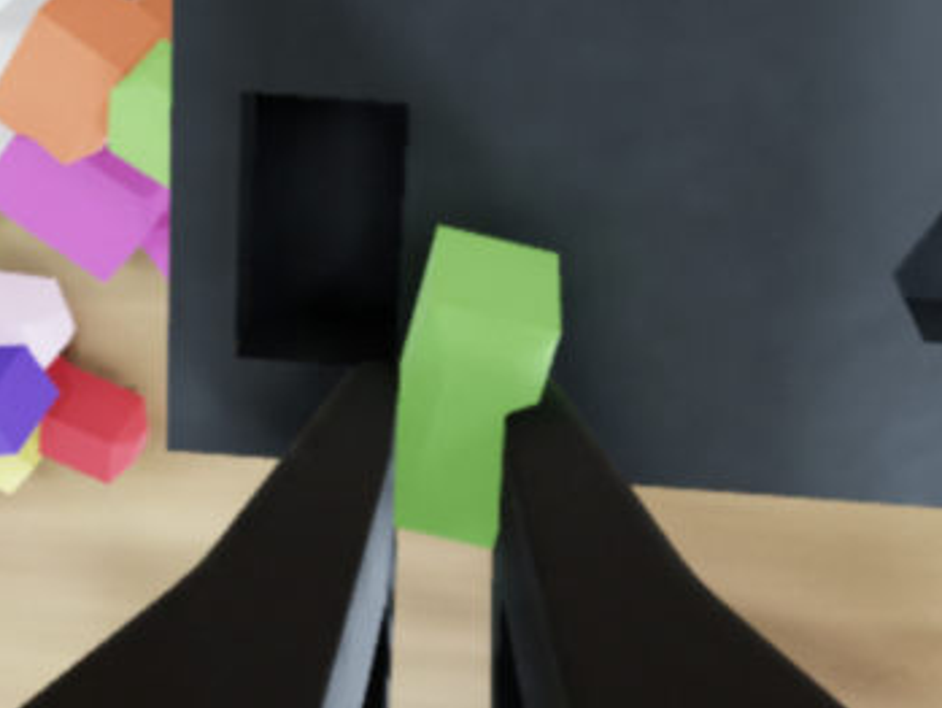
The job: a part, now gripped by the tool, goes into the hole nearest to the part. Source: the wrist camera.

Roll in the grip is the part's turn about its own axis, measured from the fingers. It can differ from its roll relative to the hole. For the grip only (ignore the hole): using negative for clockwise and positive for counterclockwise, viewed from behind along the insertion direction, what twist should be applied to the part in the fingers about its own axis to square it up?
12.3°

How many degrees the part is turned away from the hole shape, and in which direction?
10.9° clockwise

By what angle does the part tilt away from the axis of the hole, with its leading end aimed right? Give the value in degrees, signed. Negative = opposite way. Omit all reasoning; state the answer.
-1.1

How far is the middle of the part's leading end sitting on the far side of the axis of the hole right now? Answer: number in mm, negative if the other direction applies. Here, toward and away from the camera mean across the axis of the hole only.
4.6

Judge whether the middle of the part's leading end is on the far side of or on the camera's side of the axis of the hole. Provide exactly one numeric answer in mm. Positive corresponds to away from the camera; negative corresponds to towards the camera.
4.6

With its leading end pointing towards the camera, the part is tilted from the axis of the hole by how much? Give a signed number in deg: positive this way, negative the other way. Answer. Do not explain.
4.8

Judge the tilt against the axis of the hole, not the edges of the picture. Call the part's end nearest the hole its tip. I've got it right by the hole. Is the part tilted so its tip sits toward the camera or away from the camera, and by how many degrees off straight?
Tip toward the camera, 4.8°

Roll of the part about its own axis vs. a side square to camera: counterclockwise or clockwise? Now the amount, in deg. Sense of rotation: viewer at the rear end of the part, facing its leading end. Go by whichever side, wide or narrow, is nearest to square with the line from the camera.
Clockwise, 10.7°
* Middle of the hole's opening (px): [319, 233]
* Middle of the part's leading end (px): [467, 344]
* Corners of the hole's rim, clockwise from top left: [241, 91], [408, 103], [394, 368], [234, 357]
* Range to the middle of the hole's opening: 11.8 cm
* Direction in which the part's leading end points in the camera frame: [0.04, -0.36, 0.93]
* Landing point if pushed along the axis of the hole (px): [469, 325]
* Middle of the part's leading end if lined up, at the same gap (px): [314, 250]
